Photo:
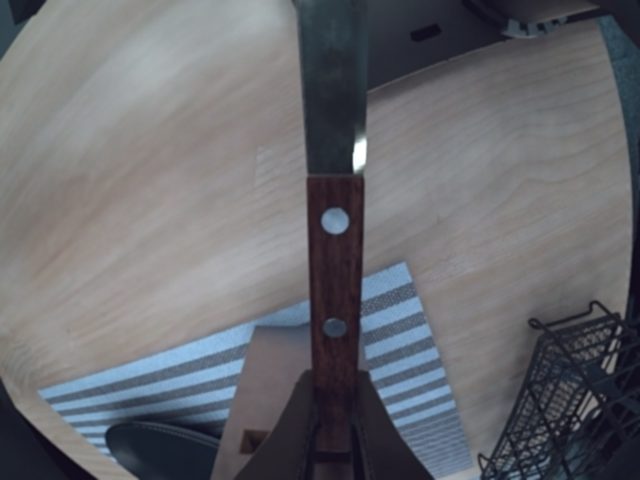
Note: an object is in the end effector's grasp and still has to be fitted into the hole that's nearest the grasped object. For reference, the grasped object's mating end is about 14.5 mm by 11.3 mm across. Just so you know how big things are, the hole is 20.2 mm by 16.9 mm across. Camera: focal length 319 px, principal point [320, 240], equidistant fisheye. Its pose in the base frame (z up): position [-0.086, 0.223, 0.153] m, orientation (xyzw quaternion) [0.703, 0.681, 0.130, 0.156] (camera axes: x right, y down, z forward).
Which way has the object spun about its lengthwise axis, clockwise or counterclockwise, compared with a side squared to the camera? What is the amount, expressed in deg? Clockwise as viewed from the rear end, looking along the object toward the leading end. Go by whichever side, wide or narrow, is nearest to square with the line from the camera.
clockwise, 2°
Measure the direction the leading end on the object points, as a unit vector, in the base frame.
[1.00, -0.02, 0.00]
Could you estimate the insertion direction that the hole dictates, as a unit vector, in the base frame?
[1.00, 0.00, 0.00]
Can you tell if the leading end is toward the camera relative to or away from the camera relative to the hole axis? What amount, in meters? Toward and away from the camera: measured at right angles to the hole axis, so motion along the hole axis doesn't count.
toward, 0.0027 m
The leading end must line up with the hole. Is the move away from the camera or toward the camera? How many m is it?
away, 0.0027 m
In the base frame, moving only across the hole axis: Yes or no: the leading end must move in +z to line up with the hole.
no
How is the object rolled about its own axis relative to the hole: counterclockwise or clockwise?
clockwise
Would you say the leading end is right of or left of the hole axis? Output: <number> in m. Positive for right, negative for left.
-0.0002
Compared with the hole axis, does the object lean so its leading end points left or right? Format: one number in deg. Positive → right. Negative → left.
-1
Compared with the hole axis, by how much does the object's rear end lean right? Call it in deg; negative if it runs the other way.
1
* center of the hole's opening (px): [334, 445]
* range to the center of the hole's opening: 13.8 cm
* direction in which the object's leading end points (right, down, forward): [0.02, 0.92, 0.40]
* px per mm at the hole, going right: 2.5
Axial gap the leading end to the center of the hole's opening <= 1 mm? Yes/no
no
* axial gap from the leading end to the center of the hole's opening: 0.0074 m
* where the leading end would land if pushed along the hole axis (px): [333, 450]
